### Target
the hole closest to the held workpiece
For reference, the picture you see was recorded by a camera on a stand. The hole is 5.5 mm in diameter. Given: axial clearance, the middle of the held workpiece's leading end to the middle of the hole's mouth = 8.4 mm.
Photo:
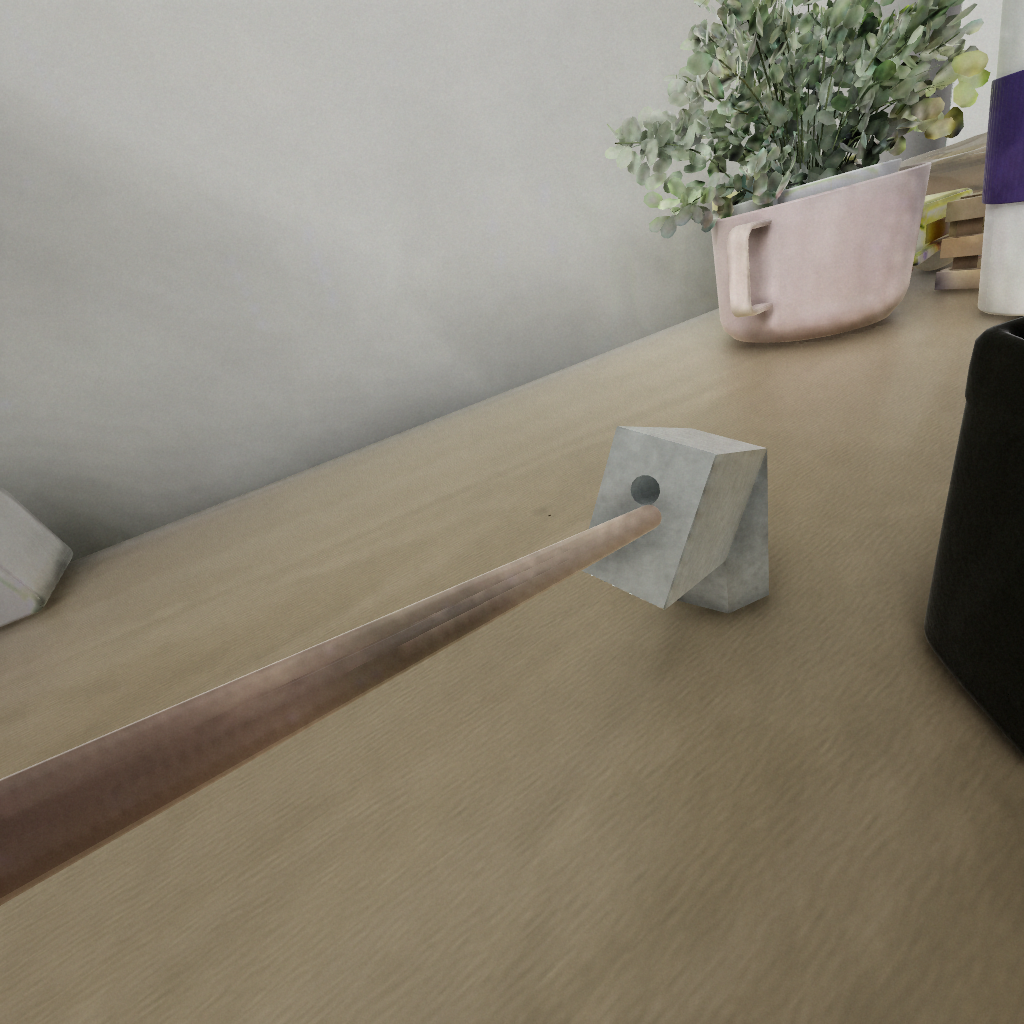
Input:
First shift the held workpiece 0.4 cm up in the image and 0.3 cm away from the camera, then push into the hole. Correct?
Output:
No. Tilt the held workpiece's tail end 3 degrees up in the image and 3 degrees toward the camera, pivoting on its leading end. Then make that move, and slide it straight in.
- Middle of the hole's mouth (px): [645, 490]
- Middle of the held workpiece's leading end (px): [651, 515]
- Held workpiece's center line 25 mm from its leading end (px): [570, 556]
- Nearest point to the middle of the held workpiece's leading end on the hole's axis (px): [625, 494]
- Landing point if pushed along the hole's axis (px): [669, 509]
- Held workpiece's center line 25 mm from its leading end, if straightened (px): [575, 542]
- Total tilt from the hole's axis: 5 degrees
